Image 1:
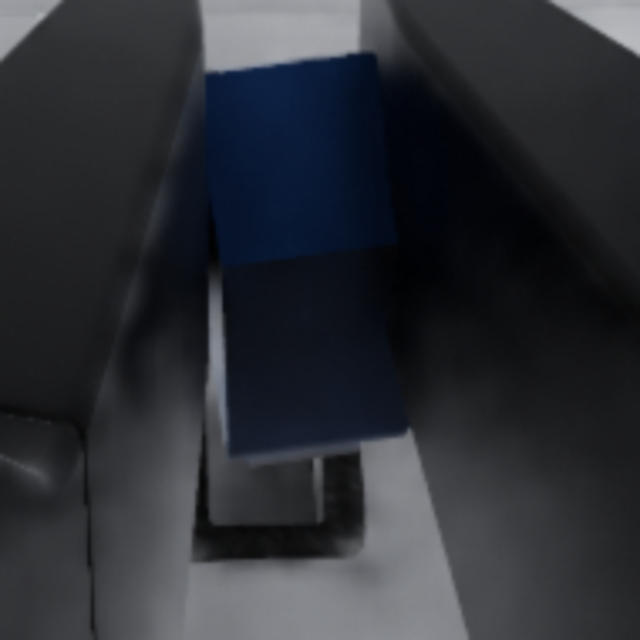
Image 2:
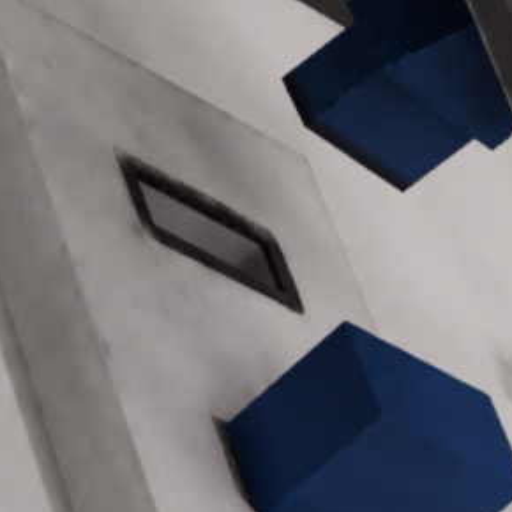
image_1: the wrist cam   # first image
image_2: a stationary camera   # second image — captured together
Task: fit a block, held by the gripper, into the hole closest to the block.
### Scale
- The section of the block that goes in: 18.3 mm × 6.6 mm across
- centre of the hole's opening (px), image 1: [262, 372]
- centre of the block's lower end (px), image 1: [277, 303]
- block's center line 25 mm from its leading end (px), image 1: [298, 166]
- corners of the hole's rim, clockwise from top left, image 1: [200, 227], [314, 225], [326, 524], [207, 526]
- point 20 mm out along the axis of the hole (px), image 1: [279, 333]
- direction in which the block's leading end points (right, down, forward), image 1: [0.02, 0.43, 0.90]
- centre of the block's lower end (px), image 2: [342, 136]
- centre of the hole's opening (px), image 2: [210, 232]
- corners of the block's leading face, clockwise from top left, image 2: [280, 77], [379, 145], [403, 193], [304, 126]
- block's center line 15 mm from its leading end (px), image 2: [460, 46]
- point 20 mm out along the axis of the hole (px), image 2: [350, 106]
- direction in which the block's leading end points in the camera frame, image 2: [-0.76, 0.59, 0.29]
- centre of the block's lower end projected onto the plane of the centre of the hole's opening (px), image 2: [225, 241]
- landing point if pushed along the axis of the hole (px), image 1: [263, 340]

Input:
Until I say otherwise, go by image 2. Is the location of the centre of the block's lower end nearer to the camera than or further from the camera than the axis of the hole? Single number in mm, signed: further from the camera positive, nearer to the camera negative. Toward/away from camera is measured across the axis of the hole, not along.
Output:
1.4

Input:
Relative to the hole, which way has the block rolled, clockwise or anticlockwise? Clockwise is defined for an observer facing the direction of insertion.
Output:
anticlockwise

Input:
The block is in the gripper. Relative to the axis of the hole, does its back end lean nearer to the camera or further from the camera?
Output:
further

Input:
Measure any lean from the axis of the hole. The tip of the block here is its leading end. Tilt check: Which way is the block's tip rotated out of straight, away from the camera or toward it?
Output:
The tip is rotated 5° toward the camera.

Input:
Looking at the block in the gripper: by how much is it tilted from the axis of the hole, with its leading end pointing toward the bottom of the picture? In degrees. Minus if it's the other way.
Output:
-5

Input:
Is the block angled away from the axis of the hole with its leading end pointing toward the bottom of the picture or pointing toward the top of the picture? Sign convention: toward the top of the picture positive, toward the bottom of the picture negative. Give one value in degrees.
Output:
5

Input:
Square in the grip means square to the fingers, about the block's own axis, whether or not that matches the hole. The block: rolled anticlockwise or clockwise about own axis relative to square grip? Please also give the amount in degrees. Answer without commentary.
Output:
anticlockwise, 6°

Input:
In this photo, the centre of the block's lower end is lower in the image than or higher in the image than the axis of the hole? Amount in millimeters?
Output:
lower, 1.6 mm

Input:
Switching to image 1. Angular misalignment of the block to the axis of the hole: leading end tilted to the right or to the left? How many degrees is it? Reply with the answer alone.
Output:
right, 1°

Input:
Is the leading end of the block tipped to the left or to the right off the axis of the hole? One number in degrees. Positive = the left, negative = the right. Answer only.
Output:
-1
